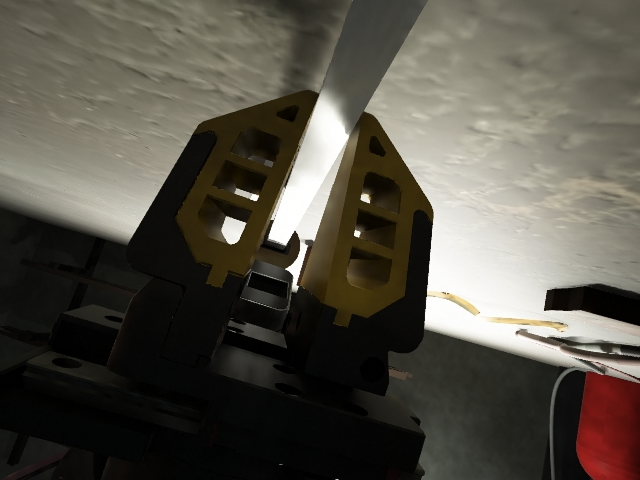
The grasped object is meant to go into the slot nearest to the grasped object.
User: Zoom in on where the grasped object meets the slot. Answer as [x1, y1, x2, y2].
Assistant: [230, 180, 330, 280]
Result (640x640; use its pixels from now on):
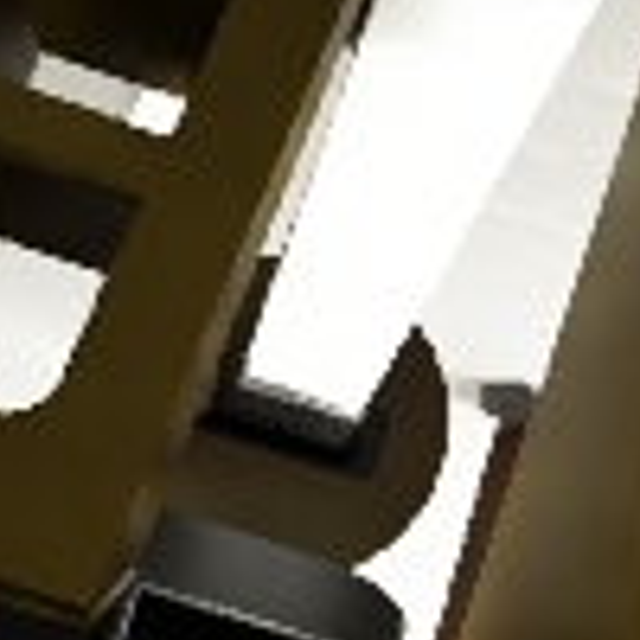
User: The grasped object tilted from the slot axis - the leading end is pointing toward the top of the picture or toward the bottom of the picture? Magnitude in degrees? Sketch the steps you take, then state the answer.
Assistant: Leading end at (298, 395)
50 mm back along its center line: (354, 276)
If it were straight, that would be at (334, 326)
The difference has a component of 51.6 px toward the top of the picture
At about 10.32 px/mm, that's 51.6 / 10.32 = 5.0 mm
Its rear end leans asin(5.0 / 50) = 6° that way, so its leading end points toward the bottom of the picture
Answer: Down, 6°
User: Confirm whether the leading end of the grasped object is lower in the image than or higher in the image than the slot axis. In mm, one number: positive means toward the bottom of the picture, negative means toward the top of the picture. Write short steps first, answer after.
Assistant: Leading end at (298, 395), slot at (285, 417)
Gap along the axis ≈ 8.6 mm
Pushed straight in, it lands at (293, 405)
Its miss has a component of 12.3 px toward the top of the picture
Scale that way ≈ 8.4 px/mm
Offset = 12.3 / 8.4 = 1.5 mm
Answer: -1.5
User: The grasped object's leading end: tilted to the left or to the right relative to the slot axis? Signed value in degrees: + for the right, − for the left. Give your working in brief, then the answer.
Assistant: Leading end at (298, 395)
50 mm back along its center line: (354, 276)
If it were straight, that would be at (334, 326)
The difference has a component of 19.9 px to the right
At about 10.48 px/mm, that's 19.9 / 10.48 = 1.9 mm
Its rear end leans asin(1.9 / 50) = 2° that way, so its leading end points to the left
Answer: -2
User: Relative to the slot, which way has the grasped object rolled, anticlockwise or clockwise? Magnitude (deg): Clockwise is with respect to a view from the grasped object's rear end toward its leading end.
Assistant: Anticlockwise, 1°
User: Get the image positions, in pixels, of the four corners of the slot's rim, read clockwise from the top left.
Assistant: (214, 363), (374, 413), (356, 471), (195, 422)
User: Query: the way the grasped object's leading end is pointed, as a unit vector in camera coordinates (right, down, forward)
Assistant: [-0.21, 0.23, 0.95]
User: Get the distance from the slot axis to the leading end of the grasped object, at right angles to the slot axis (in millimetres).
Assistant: 1.8 mm
